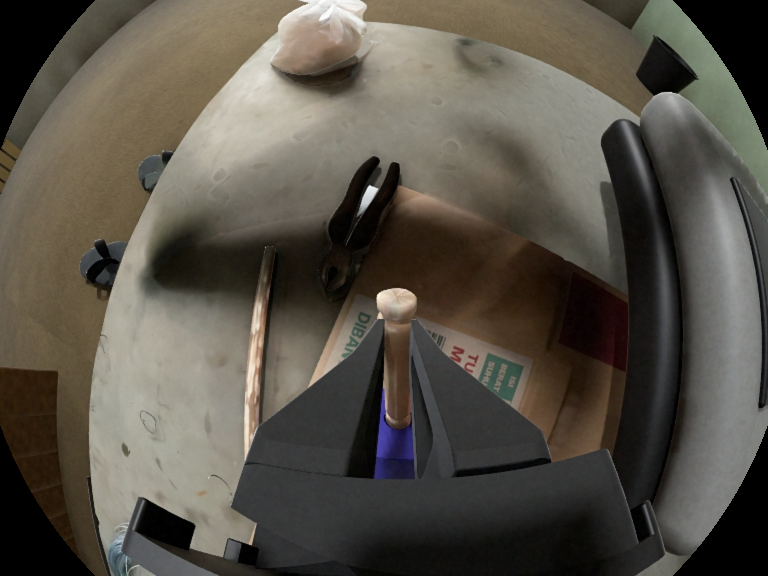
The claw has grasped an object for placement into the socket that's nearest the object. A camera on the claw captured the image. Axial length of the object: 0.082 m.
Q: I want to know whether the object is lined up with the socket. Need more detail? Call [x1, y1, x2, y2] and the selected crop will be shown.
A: [330, 310, 470, 450]
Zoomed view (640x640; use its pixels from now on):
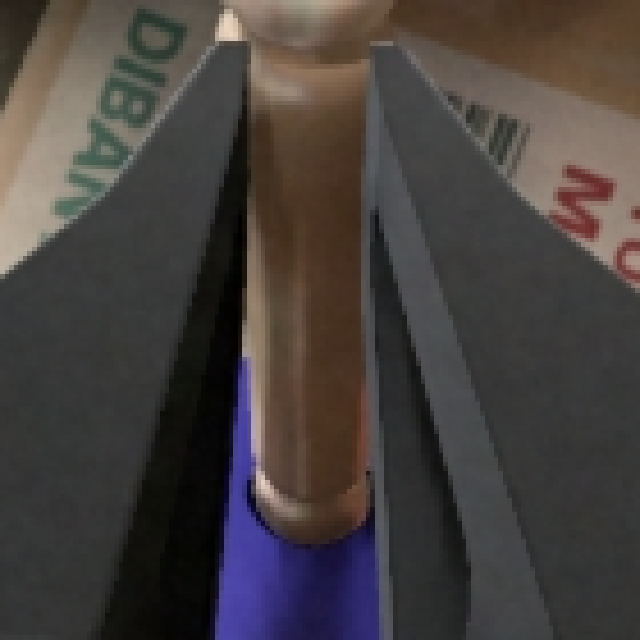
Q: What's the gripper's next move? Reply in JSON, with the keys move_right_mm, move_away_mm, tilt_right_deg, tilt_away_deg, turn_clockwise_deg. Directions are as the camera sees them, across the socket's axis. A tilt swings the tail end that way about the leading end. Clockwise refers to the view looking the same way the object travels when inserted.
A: {"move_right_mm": -0.7, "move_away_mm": 2.7, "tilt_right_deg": 6, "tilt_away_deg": 6, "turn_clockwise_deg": 0}
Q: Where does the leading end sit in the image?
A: x=311, y=501
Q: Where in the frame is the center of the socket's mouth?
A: x=306, y=500
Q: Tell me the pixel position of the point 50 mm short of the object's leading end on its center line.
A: x=308, y=212
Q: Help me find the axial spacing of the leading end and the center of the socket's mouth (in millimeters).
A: 3.0 mm
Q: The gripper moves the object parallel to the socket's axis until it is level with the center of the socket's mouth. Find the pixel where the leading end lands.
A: x=308, y=516
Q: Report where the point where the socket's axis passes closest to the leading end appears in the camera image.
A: x=308, y=485
